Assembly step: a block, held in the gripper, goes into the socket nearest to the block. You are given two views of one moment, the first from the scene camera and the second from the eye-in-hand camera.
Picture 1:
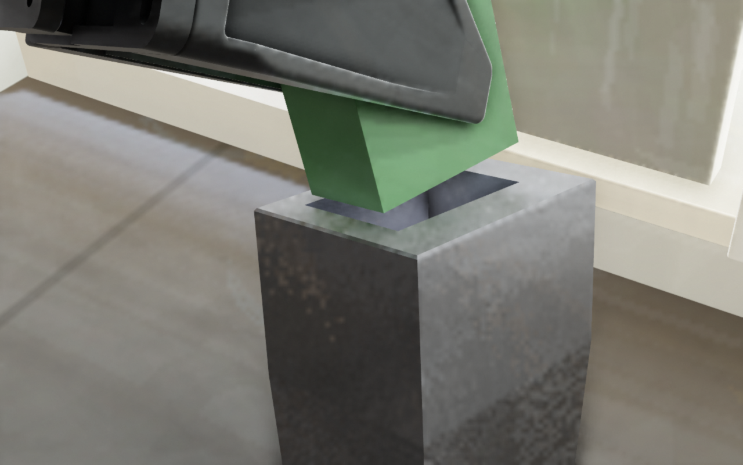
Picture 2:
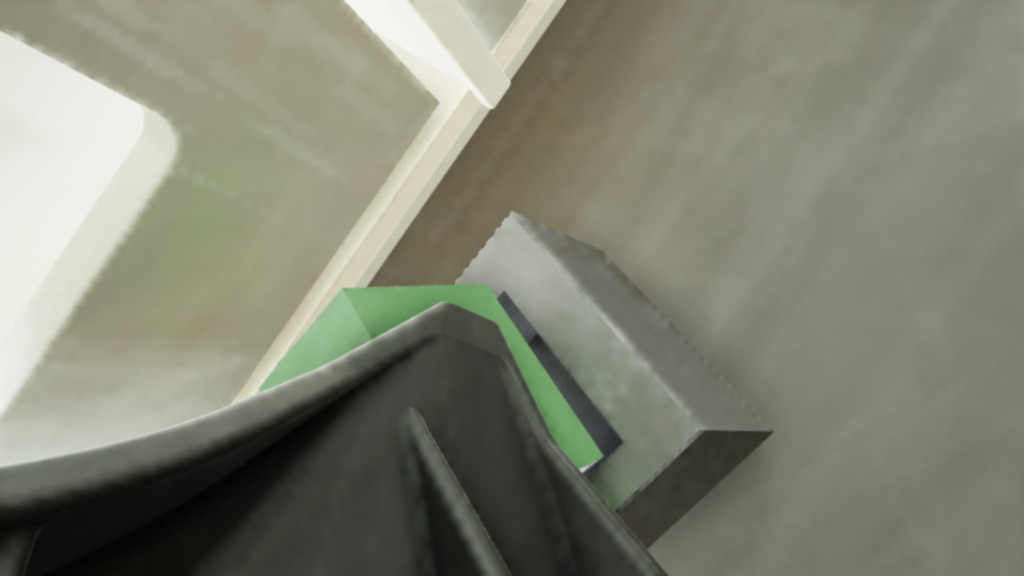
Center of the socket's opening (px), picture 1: [414, 193]
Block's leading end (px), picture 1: [415, 168]
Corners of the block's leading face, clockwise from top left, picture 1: [311, 194], [441, 131], [518, 142], [383, 213]
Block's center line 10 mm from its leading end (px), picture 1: [404, 125]
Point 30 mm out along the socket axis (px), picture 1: [409, 56]
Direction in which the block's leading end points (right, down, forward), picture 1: [0.24, 0.90, 0.38]
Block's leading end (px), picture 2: [497, 405]
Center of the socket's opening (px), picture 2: [514, 408]
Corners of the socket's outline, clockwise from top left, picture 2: [504, 290], [623, 441], [526, 539], [427, 382]
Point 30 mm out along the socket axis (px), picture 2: [405, 402]
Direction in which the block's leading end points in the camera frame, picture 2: [0.55, -0.02, 0.83]
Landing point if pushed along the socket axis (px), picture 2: [515, 406]
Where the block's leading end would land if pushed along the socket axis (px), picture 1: [415, 193]
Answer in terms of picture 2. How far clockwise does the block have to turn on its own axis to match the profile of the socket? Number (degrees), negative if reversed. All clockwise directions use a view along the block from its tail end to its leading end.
-8
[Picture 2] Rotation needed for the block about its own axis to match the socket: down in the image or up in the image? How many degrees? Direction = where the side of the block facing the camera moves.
8° up
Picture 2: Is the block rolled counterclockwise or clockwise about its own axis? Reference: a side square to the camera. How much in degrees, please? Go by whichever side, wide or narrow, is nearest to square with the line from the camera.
21° counterclockwise
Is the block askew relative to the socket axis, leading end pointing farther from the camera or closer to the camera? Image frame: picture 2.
Farther
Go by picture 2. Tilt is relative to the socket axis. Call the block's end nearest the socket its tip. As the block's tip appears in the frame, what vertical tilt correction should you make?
Tip tilted down
